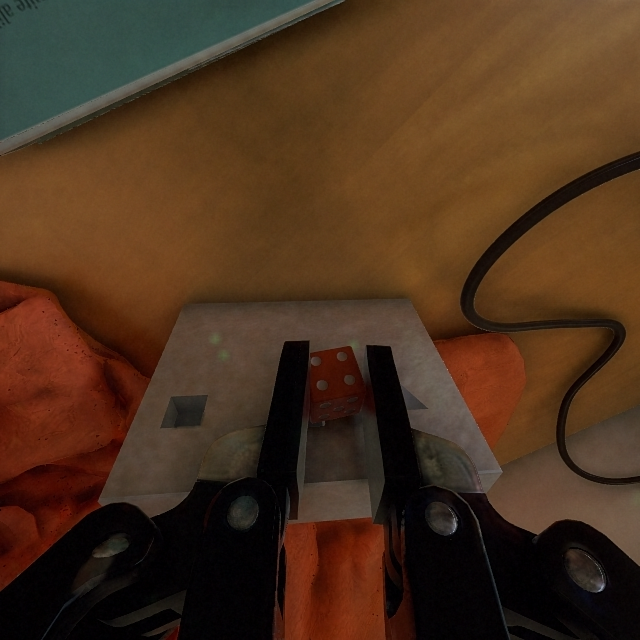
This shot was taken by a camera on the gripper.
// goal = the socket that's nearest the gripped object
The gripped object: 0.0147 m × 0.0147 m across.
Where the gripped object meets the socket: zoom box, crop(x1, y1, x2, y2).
crop(230, 280, 430, 480)
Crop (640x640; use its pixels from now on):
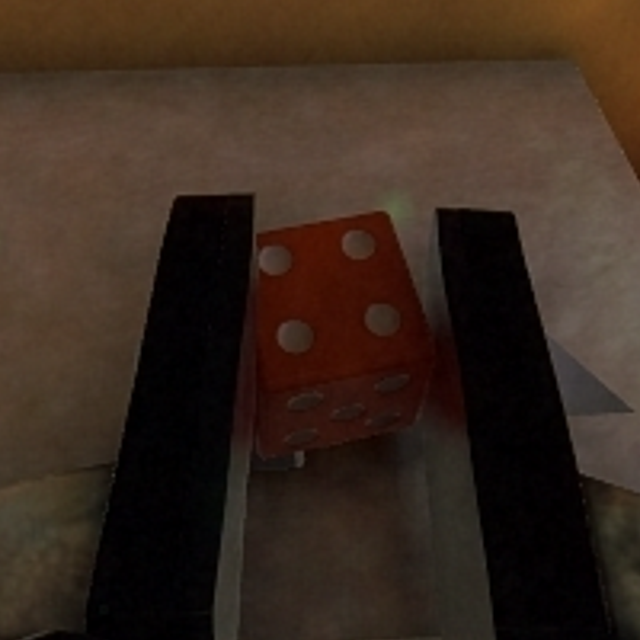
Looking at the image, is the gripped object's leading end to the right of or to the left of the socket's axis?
Right
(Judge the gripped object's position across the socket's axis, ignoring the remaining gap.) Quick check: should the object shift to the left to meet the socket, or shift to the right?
It should shift to the left.
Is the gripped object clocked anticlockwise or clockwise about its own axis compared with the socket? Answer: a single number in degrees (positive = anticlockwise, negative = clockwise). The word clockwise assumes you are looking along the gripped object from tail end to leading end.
9
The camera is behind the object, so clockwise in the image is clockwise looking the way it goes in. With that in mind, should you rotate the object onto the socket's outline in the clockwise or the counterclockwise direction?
Rotate it in the clockwise direction.
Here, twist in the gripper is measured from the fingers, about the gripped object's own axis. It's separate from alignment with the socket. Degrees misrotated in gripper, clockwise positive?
-15°
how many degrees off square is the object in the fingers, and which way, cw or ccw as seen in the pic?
15° ccw
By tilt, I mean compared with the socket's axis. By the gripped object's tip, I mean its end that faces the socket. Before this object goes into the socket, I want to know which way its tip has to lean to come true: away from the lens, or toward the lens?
Toward the lens
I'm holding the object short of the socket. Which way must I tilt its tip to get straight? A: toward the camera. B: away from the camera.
A
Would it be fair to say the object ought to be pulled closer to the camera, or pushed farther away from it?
pushed
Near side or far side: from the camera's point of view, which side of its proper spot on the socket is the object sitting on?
Near side
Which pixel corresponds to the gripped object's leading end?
(319, 371)
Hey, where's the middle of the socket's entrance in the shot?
(215, 400)
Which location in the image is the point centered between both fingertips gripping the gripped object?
(342, 279)
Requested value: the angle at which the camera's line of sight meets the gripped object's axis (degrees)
26
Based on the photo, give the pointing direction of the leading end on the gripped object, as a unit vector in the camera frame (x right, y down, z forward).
[-0.03, 0.63, 0.78]
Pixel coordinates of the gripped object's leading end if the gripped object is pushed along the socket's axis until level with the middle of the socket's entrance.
(316, 413)
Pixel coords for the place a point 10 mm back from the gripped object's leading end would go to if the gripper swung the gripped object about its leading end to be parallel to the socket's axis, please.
(325, 298)
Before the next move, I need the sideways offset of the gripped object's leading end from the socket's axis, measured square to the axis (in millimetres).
10.0
